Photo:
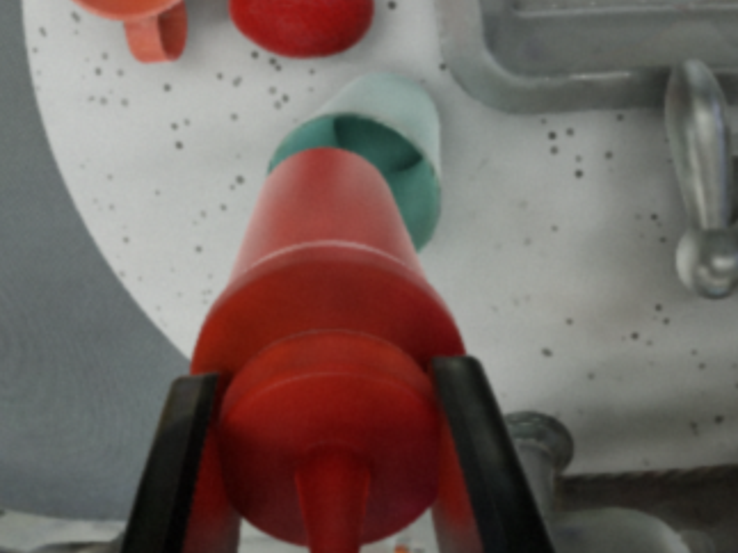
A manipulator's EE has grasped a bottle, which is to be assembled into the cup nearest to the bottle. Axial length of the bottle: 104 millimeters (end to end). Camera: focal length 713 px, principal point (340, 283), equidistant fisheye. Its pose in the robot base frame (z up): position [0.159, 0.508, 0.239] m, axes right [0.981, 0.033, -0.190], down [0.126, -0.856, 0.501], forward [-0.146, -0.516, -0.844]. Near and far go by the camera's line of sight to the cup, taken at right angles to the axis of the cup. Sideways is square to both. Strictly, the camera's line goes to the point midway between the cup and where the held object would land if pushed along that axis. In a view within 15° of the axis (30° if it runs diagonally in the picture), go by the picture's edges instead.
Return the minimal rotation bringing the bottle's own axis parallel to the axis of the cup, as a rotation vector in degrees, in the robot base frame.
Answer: [7, -12, 0]
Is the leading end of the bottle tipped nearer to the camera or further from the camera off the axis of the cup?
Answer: Further
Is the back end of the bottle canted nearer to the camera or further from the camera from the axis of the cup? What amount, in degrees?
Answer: Nearer, 11°
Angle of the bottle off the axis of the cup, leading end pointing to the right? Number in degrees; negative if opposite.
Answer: -9
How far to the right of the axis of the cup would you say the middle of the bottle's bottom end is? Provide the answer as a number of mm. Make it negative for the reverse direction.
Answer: -4.4
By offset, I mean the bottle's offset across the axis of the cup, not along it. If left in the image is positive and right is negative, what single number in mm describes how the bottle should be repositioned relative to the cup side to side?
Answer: -4.4 mm
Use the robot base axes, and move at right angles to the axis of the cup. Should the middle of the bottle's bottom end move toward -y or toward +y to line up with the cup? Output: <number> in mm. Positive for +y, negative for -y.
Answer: -9.2
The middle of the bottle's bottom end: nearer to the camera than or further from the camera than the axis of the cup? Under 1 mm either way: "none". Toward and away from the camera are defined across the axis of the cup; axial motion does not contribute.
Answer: Nearer
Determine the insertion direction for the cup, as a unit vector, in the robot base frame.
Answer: [0.00, 0.00, -1.00]
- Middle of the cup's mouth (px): (351, 199)
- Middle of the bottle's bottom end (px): (325, 212)
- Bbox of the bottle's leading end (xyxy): [257, 146, 393, 275]
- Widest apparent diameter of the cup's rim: 170 px
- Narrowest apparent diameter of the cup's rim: 152 px
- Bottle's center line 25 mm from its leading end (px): (326, 254)
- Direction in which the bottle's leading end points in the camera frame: [-0.03, -0.41, 0.91]
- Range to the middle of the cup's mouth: 19.1 cm
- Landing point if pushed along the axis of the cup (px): (348, 166)
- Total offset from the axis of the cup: 9.3 mm
